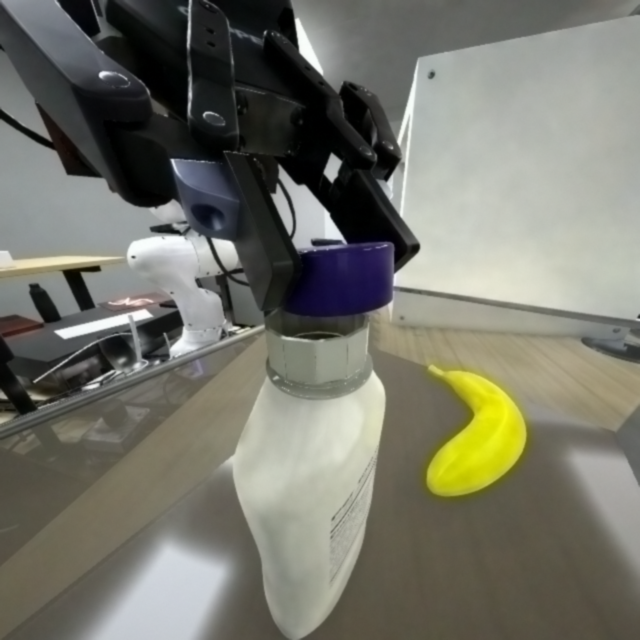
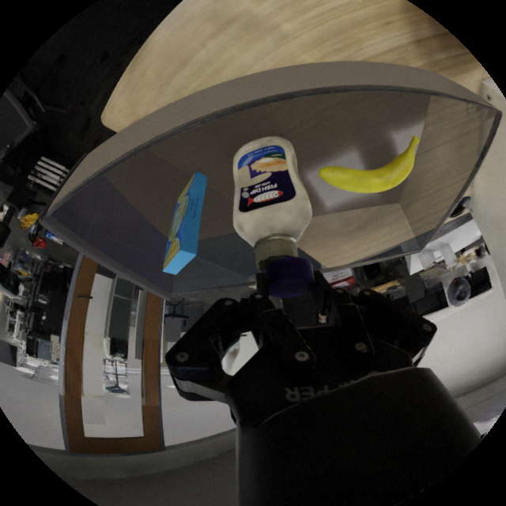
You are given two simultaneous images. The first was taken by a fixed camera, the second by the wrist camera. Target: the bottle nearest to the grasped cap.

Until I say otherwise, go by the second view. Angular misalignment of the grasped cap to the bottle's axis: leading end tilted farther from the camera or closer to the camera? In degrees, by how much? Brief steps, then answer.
If it were straight, the grasped cap would be seen about 67° from end-on
It's seen about 63° from end-on
Its rear end leans 67 - 63 = 4° closer to the camera, so its leading end points farther from the camera
Answer: farther, 4°
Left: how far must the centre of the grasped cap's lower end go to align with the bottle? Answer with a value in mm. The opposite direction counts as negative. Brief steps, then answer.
Leading end at [287, 269], bottle at [278, 265]
Gap along the axis ≈ 4.9 mm
Pushed straight on, it lands at [287, 264]
Its miss has a component of 9.1 px right
Scale that way ≈ 1.2 px/mm
Offset = 9.1 / 1.2 = 7.6 mm
Answer: 7.6
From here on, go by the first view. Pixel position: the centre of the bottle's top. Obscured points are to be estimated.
[317, 316]
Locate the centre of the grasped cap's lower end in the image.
[332, 298]
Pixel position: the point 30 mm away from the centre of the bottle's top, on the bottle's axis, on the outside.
[313, 221]
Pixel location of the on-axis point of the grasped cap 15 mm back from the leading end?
[329, 255]
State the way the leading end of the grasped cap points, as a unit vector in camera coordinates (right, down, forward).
[0.08, 0.93, 0.35]
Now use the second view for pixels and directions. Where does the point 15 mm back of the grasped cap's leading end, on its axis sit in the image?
[290, 286]
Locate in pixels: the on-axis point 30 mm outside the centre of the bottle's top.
[281, 300]
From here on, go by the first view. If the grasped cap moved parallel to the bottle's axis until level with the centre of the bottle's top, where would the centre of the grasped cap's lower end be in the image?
[332, 311]
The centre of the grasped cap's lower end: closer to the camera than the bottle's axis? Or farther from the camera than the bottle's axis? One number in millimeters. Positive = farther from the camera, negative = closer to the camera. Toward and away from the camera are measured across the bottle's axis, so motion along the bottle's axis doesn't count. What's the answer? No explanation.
5.3
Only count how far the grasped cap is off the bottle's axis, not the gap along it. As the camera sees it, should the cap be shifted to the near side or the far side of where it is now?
the near side
